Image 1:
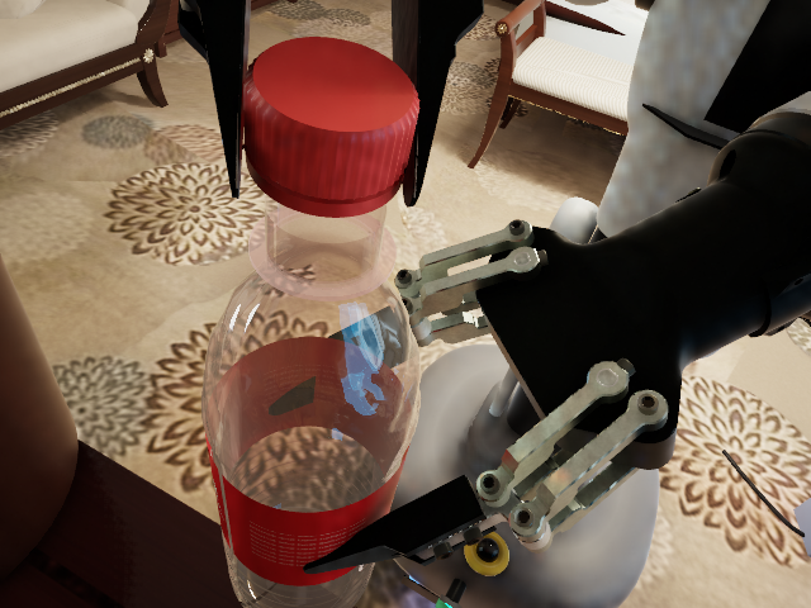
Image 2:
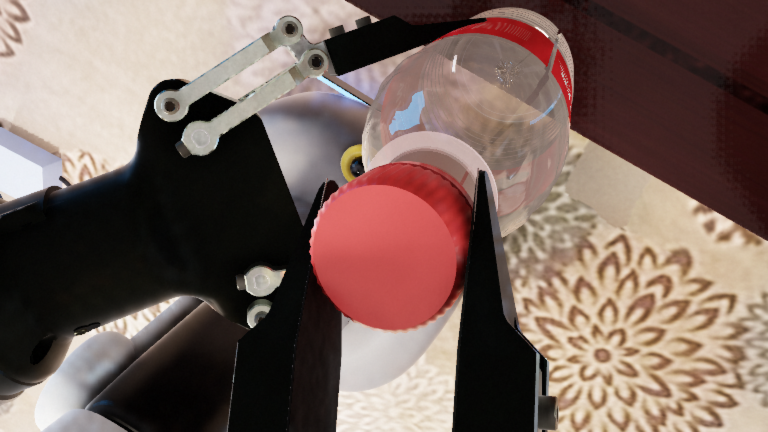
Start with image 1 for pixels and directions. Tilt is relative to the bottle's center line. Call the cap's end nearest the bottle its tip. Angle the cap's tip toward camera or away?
toward
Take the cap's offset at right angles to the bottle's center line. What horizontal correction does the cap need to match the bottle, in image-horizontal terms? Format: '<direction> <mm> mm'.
right 1 mm
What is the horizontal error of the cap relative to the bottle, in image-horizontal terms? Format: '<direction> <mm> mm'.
left 1 mm
